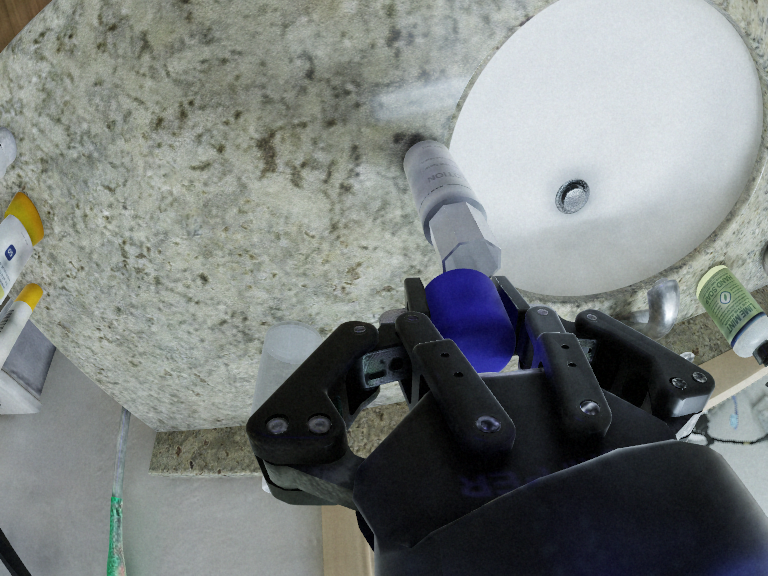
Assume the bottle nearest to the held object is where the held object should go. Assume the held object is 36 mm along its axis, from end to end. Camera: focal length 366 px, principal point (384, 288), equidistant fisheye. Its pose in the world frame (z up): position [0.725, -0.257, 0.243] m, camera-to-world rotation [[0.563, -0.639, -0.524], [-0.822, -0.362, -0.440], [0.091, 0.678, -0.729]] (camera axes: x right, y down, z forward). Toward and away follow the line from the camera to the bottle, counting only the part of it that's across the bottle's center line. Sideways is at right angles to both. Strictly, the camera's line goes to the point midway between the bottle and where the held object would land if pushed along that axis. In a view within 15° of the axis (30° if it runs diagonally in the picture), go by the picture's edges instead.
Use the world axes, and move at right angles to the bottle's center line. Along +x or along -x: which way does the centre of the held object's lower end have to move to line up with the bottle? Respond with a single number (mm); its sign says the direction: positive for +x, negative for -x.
13.0
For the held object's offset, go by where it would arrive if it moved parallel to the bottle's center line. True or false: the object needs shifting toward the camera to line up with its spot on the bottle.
True
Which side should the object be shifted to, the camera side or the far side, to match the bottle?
The camera side, 5.4 mm.
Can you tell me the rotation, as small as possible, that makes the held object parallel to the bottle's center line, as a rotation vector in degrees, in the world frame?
[9, -5, 0]
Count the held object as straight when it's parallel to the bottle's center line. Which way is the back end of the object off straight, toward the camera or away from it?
Toward the camera, by 11°.
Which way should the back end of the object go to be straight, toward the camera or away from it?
Away from the camera, by 11°.
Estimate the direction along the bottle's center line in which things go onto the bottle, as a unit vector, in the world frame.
[0.00, 0.00, -1.00]
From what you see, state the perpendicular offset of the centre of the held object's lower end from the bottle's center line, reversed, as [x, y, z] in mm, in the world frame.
[13.0, -1.7, 0.0]
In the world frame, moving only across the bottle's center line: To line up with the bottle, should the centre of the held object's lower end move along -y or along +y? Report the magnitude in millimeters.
1.7 mm -y
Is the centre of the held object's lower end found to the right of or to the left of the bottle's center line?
Left
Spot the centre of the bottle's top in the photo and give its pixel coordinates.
(472, 264)
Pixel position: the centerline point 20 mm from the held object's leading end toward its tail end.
(467, 331)
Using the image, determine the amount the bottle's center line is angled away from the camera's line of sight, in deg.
43
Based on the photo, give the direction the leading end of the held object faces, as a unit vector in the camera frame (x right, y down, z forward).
[-0.01, -0.55, 0.84]
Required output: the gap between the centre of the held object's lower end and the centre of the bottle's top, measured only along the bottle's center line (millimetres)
14.5
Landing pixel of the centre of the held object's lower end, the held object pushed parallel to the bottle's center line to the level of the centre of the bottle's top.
(451, 281)
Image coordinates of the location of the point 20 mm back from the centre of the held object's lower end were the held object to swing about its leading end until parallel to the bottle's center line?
(469, 337)
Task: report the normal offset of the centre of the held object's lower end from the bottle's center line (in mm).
13.1
